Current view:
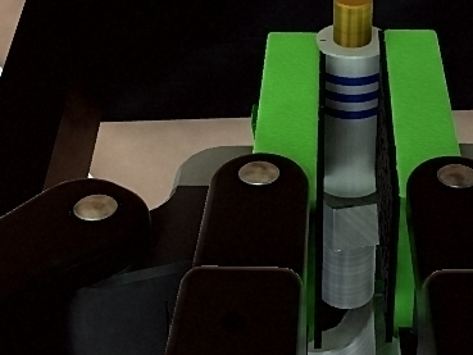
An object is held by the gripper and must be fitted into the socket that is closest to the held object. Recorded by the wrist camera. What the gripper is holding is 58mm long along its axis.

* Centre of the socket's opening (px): (318, 304)
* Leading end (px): (346, 291)
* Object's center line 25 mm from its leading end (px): (348, 176)
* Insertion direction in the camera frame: [0.05, 0.73, 0.69]
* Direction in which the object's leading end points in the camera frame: [-0.02, 0.88, 0.48]
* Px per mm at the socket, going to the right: 5.5
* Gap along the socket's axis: 4.4 mm
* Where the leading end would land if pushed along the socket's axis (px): (347, 305)
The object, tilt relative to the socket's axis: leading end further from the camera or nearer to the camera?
Nearer
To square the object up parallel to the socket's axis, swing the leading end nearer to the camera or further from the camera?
Further
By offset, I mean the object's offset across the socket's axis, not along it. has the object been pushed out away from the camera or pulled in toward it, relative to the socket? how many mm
pulled in toward the camera, 0.7 mm
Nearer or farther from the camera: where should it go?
farther
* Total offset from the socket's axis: 5.3 mm
